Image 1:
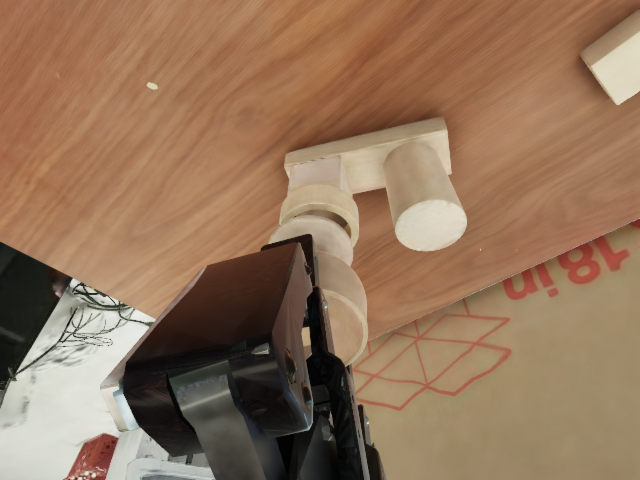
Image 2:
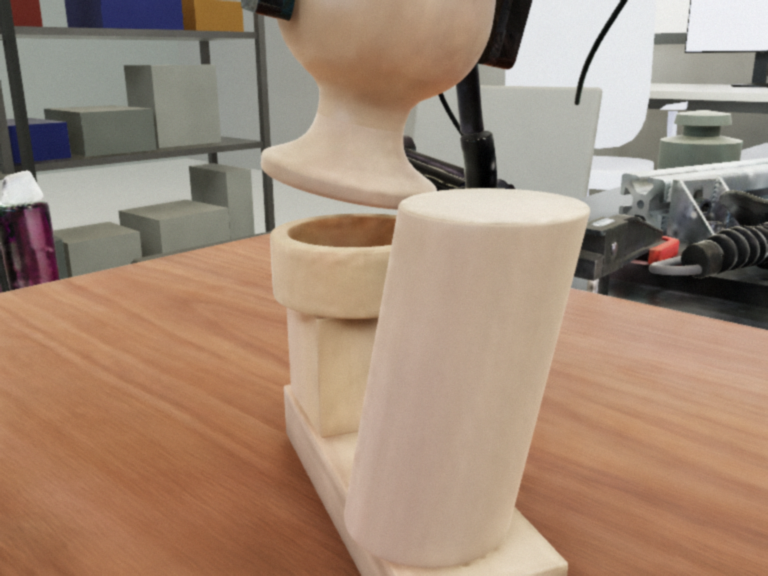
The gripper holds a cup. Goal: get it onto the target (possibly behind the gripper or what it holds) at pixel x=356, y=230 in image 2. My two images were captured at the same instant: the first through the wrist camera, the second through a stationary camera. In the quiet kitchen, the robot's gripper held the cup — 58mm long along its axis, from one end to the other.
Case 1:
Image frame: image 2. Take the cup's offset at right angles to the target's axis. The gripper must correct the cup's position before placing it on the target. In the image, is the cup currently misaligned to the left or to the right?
To the left
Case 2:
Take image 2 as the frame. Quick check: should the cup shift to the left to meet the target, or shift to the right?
It should shift to the right.
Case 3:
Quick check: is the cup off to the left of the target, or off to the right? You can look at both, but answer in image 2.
It's off to the left.
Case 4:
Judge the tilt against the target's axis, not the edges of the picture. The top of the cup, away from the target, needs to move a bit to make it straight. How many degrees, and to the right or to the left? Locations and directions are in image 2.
13° to the left
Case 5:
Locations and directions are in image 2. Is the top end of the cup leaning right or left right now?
Right
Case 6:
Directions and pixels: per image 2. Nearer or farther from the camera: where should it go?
nearer
